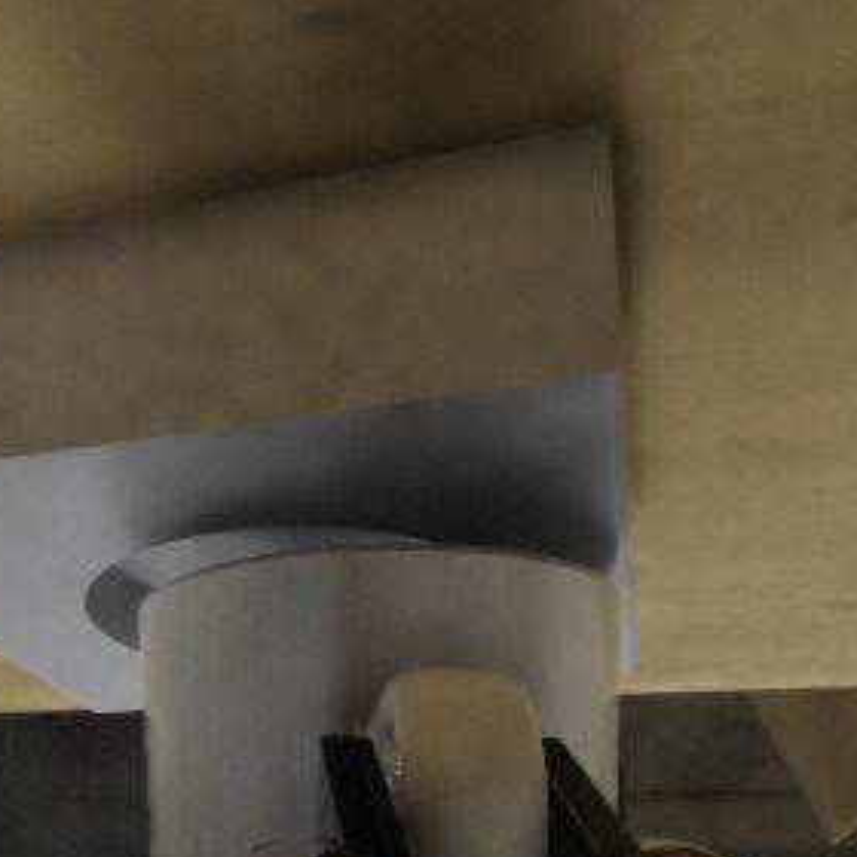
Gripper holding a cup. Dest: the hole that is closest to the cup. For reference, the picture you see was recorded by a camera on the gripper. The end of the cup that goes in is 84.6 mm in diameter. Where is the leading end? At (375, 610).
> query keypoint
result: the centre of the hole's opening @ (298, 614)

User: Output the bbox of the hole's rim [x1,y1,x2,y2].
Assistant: [84, 527, 513, 676]
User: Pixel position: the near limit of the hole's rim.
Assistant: (290, 527)
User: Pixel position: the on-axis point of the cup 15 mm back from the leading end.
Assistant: (377, 694)
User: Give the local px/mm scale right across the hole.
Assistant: 5.0
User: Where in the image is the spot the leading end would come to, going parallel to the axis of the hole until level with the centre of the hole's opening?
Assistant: (375, 564)
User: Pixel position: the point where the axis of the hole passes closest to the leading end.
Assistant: (298, 656)
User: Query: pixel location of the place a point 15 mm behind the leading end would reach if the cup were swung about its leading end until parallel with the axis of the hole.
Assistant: (376, 692)
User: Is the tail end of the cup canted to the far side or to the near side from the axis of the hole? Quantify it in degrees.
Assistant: 6° to the far side
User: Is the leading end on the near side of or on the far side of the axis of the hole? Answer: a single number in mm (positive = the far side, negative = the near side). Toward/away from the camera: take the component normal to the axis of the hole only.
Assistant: -26.0
